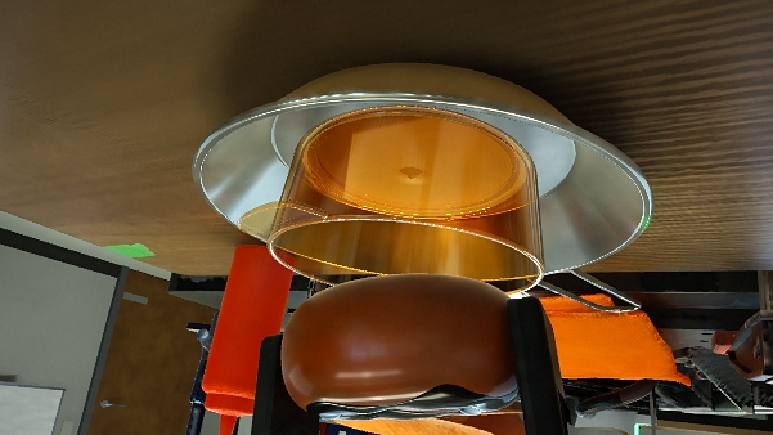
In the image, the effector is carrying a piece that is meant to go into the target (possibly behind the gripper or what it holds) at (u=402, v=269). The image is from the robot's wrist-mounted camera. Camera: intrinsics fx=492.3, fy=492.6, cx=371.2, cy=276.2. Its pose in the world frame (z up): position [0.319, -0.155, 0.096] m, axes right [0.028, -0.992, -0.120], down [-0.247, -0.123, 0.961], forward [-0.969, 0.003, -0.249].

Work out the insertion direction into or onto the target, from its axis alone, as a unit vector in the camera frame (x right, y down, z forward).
[0.12, -0.96, 0.25]

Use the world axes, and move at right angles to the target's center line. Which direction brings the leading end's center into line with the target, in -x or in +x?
-x

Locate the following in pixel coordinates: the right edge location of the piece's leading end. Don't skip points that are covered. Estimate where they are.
[500, 297]

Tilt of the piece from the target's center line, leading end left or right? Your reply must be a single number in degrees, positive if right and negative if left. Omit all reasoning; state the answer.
-8

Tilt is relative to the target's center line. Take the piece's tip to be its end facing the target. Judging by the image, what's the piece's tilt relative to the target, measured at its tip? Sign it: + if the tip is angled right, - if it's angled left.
-8°

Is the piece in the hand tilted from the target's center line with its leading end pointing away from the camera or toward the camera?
away

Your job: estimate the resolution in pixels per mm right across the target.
3.2

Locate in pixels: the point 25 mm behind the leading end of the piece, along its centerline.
[410, 400]

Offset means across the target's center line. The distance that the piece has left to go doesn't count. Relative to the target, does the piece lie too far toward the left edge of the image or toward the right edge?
It lies too far toward the right edge.

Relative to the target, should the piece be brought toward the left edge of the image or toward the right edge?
It should be brought toward the left edge.

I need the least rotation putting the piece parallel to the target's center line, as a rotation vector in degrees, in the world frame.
[-7, -5, 0]

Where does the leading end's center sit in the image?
[406, 299]

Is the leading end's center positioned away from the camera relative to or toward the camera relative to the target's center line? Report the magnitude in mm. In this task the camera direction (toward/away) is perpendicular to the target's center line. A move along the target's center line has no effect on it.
toward, 28 mm

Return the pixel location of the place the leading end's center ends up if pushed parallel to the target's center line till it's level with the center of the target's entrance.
[412, 241]

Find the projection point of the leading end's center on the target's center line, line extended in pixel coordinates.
[397, 317]

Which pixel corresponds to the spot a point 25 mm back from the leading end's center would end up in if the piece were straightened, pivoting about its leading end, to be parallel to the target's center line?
[396, 400]
